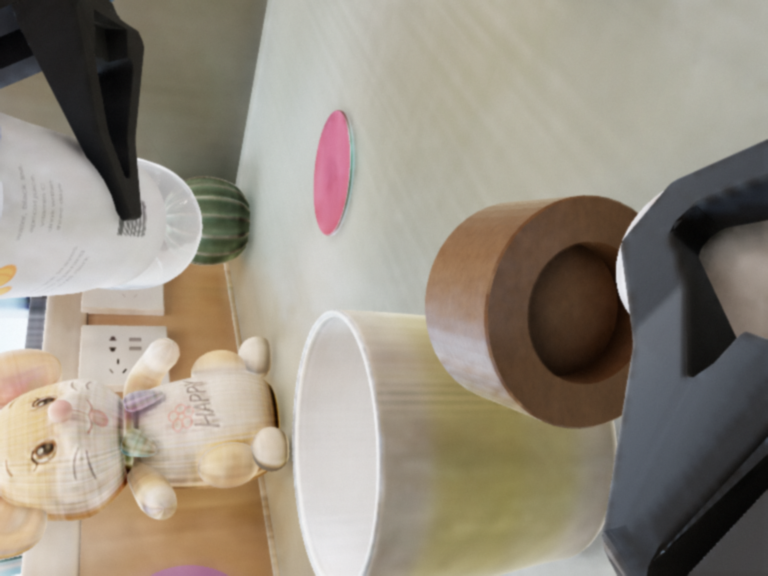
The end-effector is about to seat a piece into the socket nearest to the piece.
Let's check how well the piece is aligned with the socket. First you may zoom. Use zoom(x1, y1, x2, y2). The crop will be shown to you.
zoom(368, 20, 768, 420)
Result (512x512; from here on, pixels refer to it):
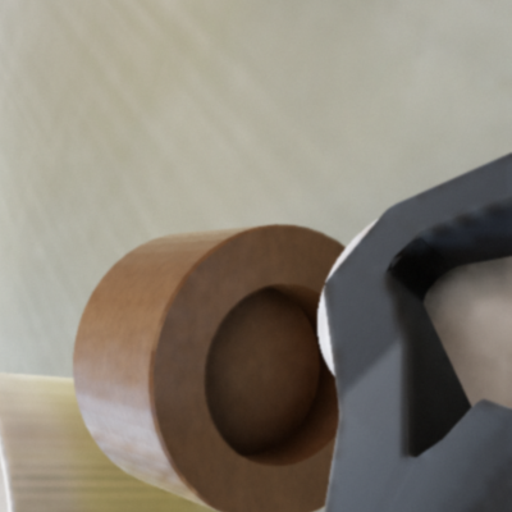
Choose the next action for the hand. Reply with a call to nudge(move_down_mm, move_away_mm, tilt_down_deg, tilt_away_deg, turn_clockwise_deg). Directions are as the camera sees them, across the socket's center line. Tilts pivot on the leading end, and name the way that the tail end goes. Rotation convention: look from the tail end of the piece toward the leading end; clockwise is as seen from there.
nudge(12.4, 4.9, -20, 17, 0)
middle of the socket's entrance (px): (283, 375)
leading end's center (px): (430, 307)
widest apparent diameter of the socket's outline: 183 px
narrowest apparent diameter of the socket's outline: 151 px
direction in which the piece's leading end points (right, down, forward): [-0.04, -0.37, 0.93]
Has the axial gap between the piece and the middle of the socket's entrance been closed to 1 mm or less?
no
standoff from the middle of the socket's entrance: 37 mm
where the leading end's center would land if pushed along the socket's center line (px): (267, 302)
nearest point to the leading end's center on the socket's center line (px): (447, 400)
